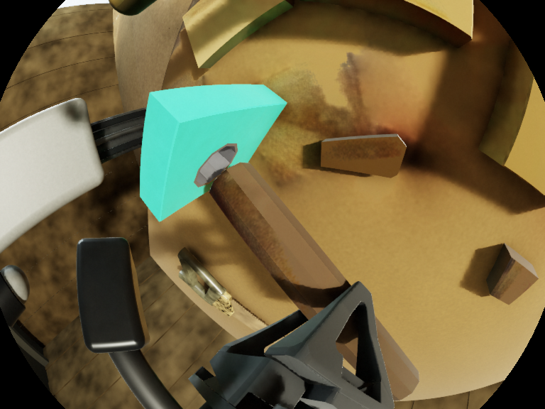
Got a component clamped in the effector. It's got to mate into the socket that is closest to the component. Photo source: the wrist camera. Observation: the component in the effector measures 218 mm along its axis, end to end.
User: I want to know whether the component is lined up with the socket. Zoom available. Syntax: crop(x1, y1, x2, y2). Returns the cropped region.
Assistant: crop(140, 150, 350, 360)
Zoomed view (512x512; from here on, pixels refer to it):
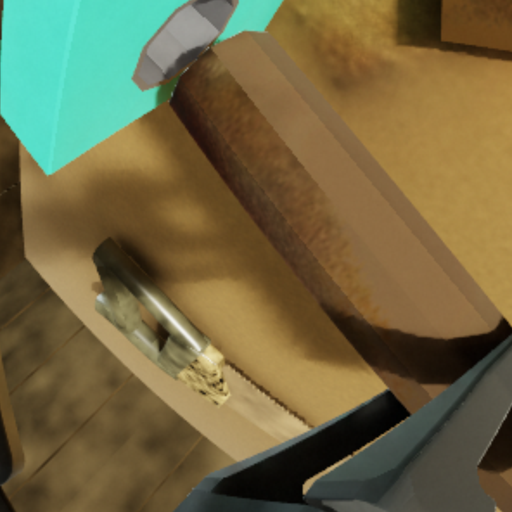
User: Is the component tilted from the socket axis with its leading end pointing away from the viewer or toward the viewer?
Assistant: Away
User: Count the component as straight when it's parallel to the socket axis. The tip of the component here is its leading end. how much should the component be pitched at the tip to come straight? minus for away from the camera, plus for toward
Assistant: +10°
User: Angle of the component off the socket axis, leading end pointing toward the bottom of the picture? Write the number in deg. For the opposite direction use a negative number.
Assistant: -7
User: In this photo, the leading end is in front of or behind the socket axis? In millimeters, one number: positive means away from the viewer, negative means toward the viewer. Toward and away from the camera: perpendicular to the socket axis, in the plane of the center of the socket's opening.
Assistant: 1.7
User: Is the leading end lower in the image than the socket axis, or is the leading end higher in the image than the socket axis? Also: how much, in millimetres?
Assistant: 0.2 mm lower
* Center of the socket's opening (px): (187, 38)
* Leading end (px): (221, 73)
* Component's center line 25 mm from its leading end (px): (272, 139)
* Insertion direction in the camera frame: [-0.72, -0.70, 0.04]
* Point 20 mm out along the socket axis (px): (234, 85)
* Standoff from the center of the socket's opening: 14.3 mm
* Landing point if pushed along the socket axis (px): (188, 40)
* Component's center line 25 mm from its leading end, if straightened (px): (282, 134)
